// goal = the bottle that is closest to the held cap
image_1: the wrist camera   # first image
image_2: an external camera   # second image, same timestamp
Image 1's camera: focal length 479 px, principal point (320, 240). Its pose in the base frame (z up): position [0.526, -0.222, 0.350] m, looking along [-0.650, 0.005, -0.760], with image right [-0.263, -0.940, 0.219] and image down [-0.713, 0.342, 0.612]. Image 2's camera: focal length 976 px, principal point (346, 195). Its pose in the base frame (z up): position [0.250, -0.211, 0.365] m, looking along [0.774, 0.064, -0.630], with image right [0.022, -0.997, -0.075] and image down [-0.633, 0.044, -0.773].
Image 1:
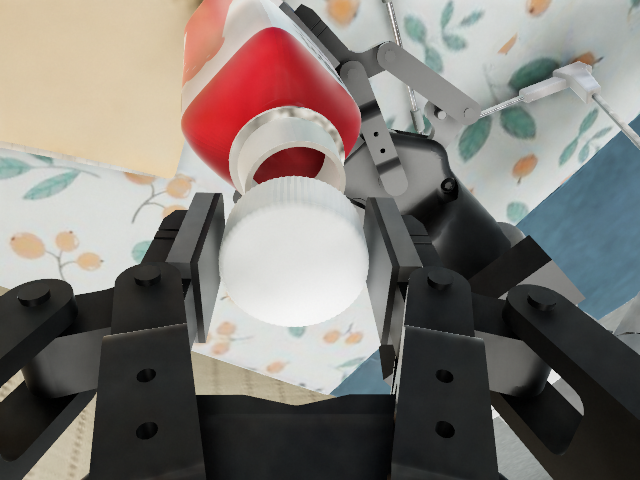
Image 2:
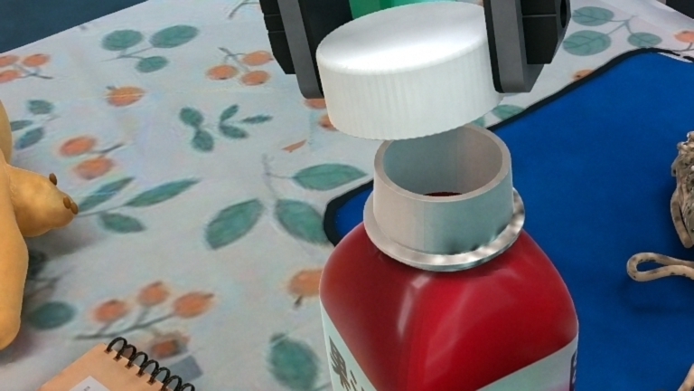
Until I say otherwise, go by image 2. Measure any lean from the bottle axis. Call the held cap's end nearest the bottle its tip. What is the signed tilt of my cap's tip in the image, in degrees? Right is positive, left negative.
8°
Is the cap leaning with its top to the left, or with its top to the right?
Top to the left
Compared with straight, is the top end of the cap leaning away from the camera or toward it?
Away
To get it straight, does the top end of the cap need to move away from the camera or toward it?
Toward
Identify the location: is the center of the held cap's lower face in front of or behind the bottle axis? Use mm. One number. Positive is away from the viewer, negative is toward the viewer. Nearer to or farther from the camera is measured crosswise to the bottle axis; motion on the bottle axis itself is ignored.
-3.8
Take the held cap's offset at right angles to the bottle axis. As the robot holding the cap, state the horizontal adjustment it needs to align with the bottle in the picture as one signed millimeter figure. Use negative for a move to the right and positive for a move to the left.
-5.4 mm
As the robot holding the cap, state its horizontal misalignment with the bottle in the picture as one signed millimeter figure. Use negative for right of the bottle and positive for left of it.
+5.4 mm
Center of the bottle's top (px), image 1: (296, 188)
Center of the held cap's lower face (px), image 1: (294, 239)
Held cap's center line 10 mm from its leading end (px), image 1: (294, 257)
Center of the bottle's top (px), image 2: (441, 158)
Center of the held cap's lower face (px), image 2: (417, 100)
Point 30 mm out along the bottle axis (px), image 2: (440, 50)
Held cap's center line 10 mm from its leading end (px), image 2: (409, 59)
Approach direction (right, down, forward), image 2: [0.07, 0.77, 0.63]
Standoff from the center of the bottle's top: 19.5 mm
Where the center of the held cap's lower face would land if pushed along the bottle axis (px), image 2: (419, 168)
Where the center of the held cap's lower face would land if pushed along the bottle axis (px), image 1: (283, 202)
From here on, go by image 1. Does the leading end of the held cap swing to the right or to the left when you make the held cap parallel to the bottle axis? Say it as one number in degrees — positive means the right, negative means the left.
-8
